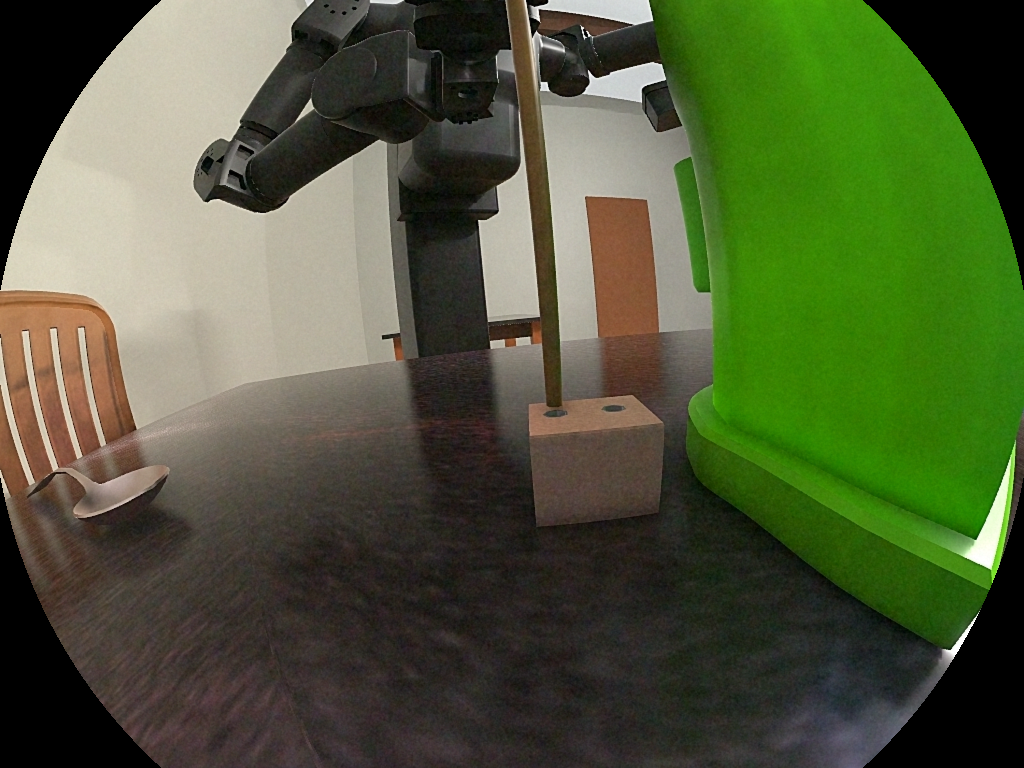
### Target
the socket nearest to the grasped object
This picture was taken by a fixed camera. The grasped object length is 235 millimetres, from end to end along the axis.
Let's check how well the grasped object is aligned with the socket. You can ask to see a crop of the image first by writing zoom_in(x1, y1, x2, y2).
zoom_in(490, 320, 610, 440)
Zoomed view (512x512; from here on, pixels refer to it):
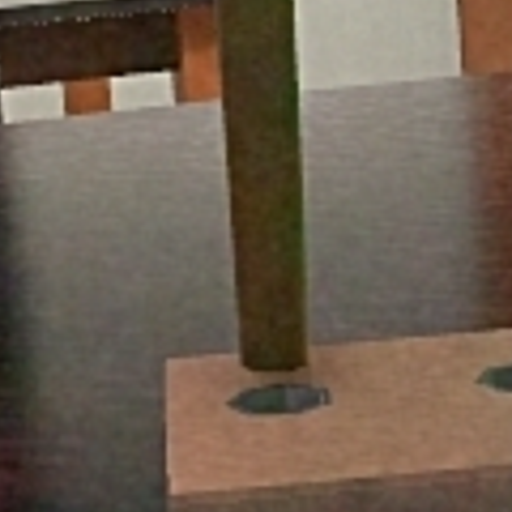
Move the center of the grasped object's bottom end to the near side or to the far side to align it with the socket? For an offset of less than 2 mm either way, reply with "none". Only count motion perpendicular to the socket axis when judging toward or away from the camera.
Near side
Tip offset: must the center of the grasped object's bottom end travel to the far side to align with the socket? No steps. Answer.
No
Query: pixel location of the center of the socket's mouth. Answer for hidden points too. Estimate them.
[280, 399]
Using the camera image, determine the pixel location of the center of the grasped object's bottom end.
[276, 363]
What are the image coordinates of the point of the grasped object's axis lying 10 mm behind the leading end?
[268, 209]
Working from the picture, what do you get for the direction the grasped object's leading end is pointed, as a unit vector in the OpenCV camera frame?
[0.08, 0.97, 0.21]
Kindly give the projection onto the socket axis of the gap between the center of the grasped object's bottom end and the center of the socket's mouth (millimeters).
0.9 mm
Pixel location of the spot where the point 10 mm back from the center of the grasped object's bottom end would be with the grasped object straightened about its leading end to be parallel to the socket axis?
[265, 210]
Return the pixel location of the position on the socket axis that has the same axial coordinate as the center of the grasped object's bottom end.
[279, 386]
